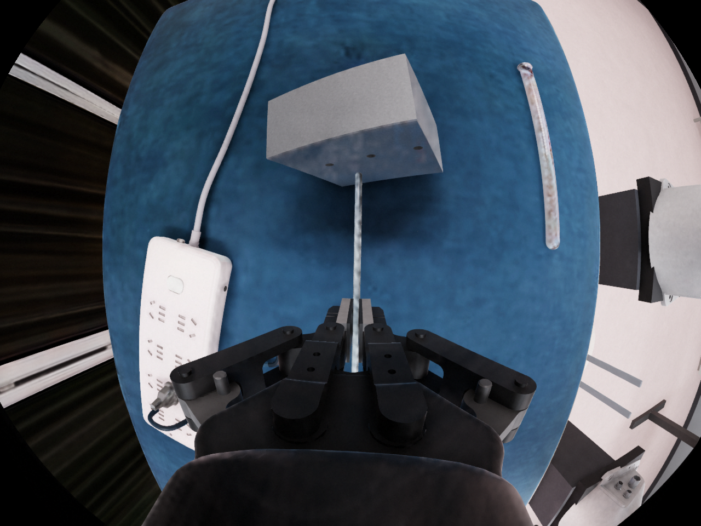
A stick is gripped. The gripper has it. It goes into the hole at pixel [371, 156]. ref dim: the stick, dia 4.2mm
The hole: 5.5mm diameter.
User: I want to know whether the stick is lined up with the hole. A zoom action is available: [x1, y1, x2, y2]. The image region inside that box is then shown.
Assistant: [320, 140, 420, 240]
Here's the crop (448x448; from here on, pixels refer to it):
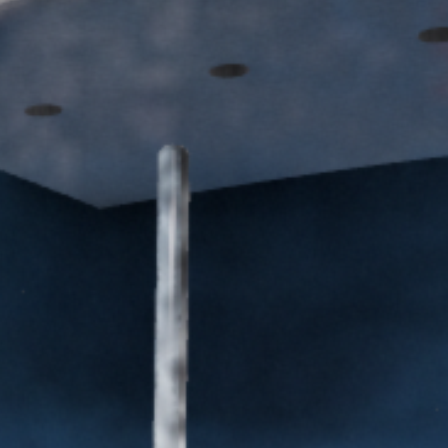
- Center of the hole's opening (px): (229, 70)
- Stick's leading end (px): (174, 147)
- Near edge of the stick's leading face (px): (173, 142)
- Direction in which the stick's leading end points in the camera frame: [0.02, -1.00, 0.01]
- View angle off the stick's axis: 70 degrees
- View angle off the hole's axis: 70 degrees

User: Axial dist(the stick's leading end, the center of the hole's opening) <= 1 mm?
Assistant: No
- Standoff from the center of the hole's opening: 7.9 mm
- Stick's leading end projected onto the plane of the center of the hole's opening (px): (170, 94)

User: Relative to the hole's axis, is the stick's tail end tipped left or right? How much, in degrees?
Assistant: Left, 4 degrees

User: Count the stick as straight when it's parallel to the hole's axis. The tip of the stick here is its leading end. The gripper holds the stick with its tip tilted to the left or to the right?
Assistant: The tip is tilted to the right.

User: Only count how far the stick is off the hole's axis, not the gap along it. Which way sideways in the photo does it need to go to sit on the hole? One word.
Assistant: right

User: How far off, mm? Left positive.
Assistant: 8.2 mm

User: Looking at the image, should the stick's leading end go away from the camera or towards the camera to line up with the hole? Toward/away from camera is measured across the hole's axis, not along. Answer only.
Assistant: Towards

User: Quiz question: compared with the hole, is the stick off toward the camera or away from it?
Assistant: Away from it
